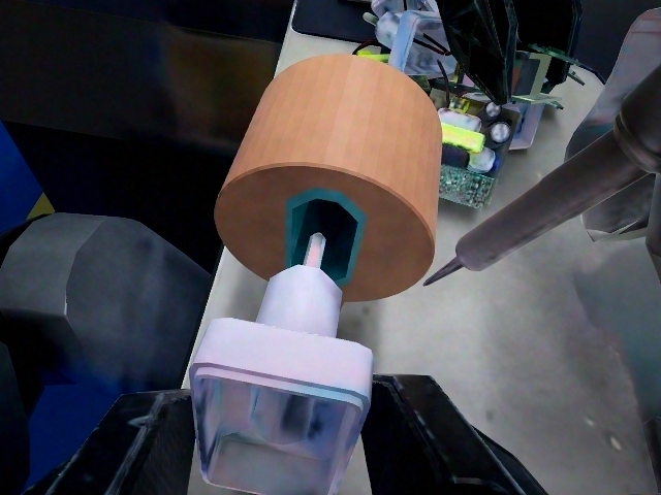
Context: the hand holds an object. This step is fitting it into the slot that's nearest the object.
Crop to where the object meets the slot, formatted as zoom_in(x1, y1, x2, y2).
zoom_in(140, 120, 510, 490)
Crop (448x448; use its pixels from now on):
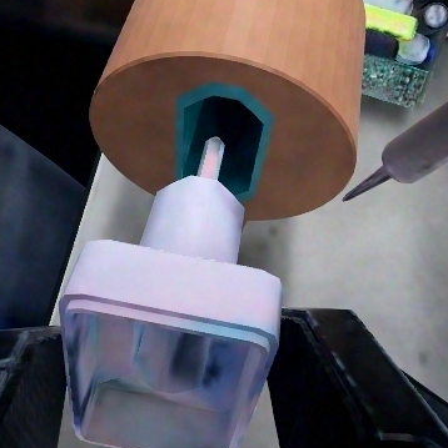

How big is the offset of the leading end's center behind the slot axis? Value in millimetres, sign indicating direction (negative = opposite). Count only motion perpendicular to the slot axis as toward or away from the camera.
0.4

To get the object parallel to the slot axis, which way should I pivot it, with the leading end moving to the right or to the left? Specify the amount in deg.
1 degree right

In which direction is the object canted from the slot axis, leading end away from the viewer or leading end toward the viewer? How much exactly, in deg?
13 degrees away

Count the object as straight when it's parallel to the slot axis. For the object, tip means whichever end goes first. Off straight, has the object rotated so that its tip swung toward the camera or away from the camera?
Away from the camera
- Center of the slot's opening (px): [219, 152]
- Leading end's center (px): [210, 174]
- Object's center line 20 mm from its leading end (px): [193, 248]
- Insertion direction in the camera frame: [0.19, -0.80, 0.58]
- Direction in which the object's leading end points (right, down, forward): [0.13, -0.65, 0.75]
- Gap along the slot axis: 5.7 mm
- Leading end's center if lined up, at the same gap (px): [213, 174]
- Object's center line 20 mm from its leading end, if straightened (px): [188, 261]
